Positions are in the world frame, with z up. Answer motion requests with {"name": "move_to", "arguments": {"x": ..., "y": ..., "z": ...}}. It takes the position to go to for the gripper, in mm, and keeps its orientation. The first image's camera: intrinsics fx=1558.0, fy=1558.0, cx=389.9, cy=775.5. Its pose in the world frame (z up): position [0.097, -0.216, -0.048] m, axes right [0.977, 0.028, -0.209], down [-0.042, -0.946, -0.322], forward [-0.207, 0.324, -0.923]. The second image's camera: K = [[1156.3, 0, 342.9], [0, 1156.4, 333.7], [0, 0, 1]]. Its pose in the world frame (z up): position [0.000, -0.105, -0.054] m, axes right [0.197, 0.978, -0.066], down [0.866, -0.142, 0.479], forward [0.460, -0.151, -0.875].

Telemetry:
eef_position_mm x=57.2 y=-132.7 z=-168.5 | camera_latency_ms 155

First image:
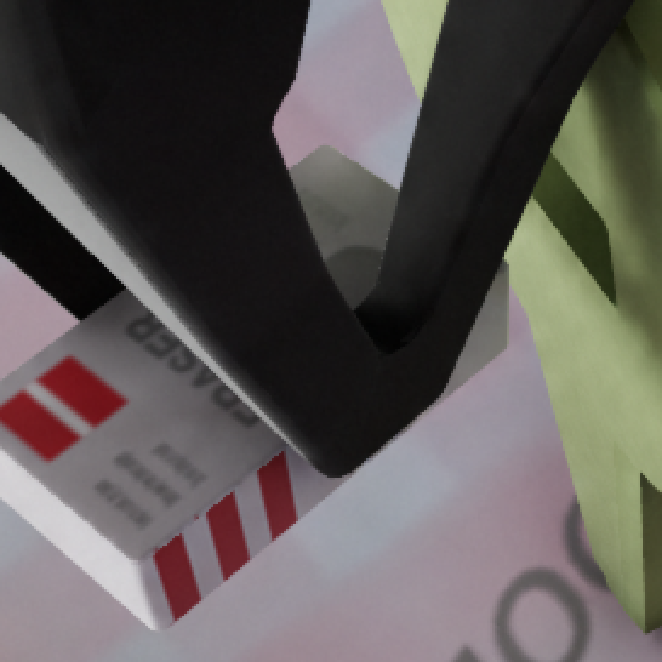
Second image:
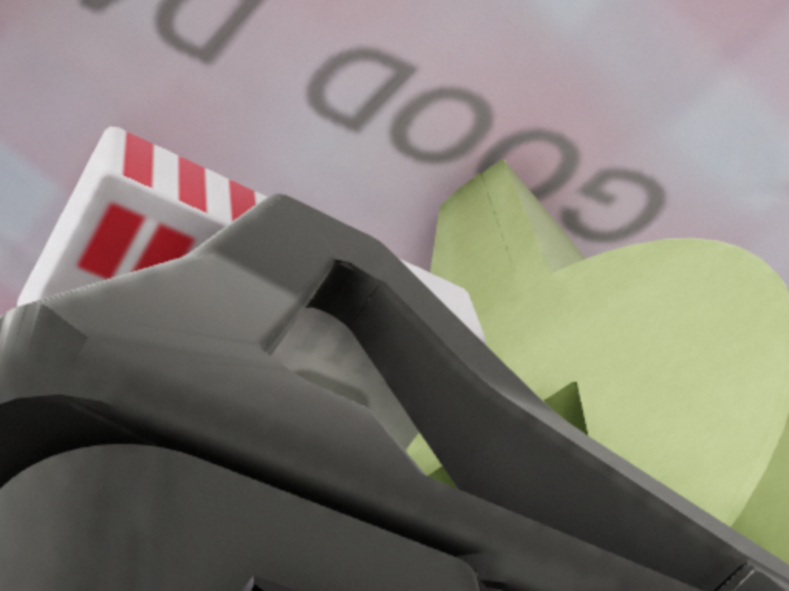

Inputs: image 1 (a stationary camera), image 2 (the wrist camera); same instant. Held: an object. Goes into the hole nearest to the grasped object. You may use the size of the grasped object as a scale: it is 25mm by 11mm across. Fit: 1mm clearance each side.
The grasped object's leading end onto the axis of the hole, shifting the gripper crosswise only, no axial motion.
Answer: {"name": "move_to", "arguments": {"x": 57.2, "y": -132.7, "z": -169.3}}
